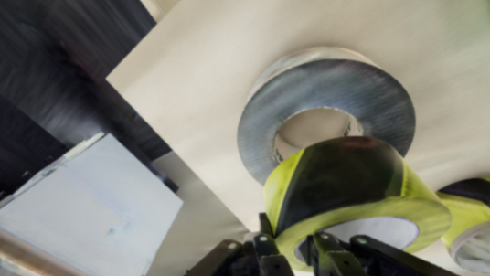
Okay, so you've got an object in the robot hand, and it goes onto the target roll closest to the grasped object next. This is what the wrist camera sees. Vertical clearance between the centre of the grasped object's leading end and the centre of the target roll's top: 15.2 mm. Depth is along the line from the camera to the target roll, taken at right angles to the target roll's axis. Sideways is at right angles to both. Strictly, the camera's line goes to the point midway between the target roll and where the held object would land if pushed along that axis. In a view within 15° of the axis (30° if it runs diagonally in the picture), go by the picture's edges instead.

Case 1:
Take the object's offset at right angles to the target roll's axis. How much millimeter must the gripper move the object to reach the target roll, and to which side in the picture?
4 mm to the left

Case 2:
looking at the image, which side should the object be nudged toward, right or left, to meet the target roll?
left

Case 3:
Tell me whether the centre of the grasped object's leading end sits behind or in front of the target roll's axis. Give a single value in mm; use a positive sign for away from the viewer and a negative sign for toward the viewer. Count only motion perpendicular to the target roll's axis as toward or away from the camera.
32

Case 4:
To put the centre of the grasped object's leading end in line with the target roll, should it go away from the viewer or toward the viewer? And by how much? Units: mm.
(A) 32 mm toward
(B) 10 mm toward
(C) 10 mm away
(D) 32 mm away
A

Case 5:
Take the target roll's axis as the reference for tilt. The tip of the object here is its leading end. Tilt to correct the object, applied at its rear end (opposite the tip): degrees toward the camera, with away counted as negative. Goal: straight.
10°

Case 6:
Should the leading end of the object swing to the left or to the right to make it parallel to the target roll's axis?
Right

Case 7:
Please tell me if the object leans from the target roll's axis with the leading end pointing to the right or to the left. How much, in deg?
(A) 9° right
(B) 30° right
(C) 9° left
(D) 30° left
C
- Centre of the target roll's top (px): (314, 147)
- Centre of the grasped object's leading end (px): (328, 186)
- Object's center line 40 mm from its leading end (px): (348, 231)
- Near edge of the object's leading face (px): (321, 140)
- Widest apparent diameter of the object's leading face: 140 px
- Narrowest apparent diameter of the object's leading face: 75 px
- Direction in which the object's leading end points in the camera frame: [-0.02, -0.68, 0.74]
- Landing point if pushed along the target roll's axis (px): (325, 174)
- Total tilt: 13°
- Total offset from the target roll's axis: 33 mm
